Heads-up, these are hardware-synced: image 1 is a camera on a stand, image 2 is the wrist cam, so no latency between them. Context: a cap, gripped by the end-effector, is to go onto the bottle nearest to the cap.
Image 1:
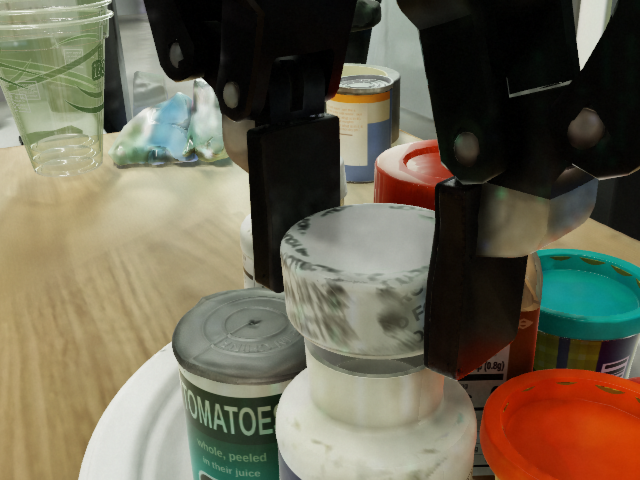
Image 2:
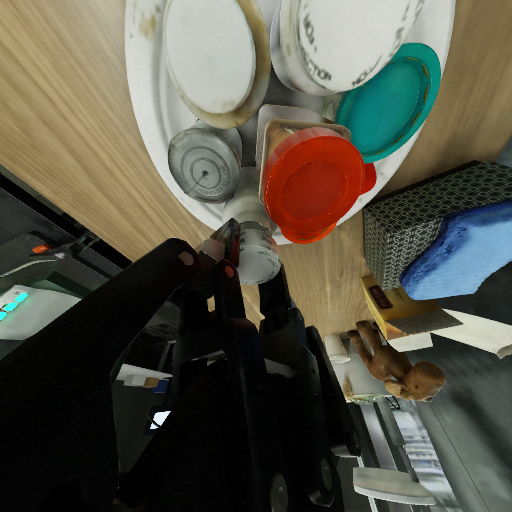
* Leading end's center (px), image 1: (377, 310)
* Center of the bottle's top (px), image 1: (375, 335)
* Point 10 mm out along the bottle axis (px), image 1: (375, 295)
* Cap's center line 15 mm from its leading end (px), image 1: (377, 246)
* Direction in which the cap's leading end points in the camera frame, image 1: [0.04, 0.90, 0.43]
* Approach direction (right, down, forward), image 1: [0.03, 0.91, 0.41]
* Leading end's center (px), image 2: (250, 249)
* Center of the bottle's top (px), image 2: (250, 239)
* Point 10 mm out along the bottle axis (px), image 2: (250, 248)
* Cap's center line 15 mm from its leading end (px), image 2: (250, 265)
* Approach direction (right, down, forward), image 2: [-0.02, -0.72, 0.69]
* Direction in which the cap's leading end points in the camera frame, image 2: [-0.01, -0.74, 0.68]
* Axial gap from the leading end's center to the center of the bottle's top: 7.9 mm
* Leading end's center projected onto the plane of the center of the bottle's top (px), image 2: (250, 241)
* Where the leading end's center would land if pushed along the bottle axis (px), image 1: (377, 342)
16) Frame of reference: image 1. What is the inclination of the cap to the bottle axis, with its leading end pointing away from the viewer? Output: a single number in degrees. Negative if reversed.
1.3
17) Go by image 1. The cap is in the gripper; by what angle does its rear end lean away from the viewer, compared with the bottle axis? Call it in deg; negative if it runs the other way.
-1.3
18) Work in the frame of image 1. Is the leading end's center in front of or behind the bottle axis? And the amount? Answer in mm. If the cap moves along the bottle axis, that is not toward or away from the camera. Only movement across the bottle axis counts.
In front, 2.8 mm
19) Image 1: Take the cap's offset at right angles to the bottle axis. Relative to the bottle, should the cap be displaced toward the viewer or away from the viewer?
Away from the viewer
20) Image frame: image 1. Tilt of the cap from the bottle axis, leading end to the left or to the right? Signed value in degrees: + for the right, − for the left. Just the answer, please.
0.6
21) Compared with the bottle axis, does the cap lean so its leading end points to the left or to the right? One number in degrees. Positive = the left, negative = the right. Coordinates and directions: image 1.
-0.6
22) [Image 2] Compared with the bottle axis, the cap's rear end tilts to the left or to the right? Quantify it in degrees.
Left, 0.7 degrees
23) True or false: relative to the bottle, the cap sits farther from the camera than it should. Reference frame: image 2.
True
